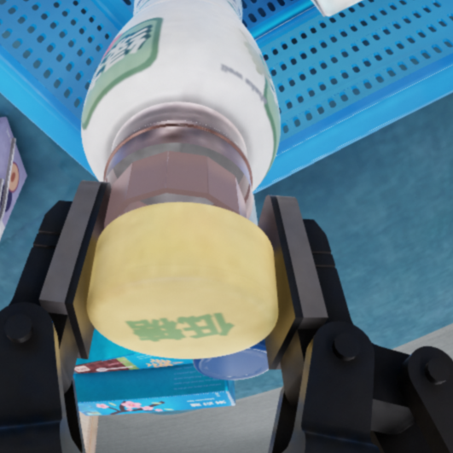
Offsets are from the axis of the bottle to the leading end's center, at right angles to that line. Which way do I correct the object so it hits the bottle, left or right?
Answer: left

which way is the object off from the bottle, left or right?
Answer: right

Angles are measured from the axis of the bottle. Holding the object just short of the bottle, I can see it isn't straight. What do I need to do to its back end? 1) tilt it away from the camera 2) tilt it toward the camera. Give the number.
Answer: 2

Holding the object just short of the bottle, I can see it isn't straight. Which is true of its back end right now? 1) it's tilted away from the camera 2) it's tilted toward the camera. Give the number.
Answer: 1

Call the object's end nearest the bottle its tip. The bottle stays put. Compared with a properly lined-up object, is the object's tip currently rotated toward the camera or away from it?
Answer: The tip is rotated 6° toward the camera.
